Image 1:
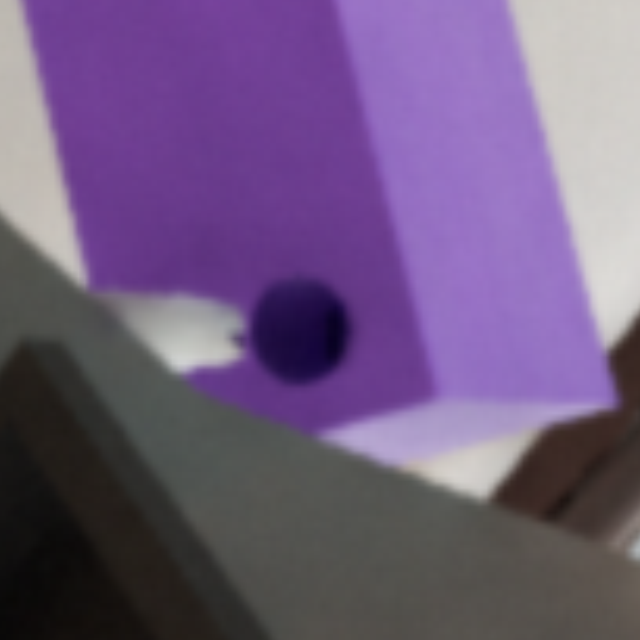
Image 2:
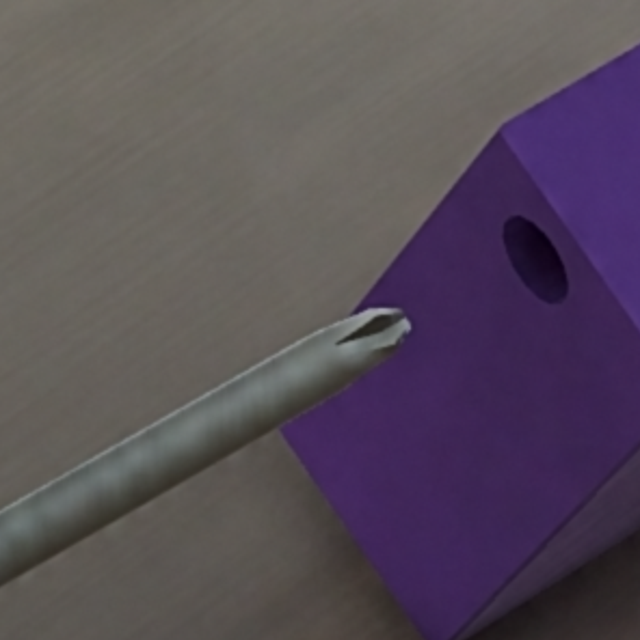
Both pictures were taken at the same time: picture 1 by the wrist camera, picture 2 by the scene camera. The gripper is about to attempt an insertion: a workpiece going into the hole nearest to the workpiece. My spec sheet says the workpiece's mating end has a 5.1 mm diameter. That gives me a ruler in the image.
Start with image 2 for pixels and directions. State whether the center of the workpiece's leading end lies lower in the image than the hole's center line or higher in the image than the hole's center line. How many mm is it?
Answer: Higher, 1.4 mm
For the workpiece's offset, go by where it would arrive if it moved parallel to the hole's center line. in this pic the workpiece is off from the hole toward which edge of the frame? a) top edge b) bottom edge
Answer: a
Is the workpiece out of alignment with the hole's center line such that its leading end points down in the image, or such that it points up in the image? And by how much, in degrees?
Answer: Down, 1°
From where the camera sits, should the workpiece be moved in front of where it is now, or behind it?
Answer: behind
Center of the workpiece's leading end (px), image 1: (235, 335)
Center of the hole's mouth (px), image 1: (299, 330)
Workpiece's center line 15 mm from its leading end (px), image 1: (136, 329)
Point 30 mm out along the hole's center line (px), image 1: (101, 317)
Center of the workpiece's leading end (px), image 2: (405, 317)
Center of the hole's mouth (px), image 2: (535, 260)
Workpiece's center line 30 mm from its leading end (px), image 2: (104, 489)
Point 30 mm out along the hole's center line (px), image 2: (246, 433)
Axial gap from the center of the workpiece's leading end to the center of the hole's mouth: 13.2 mm
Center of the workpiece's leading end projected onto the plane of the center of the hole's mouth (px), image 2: (530, 242)
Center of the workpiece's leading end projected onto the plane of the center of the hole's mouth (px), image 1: (317, 340)
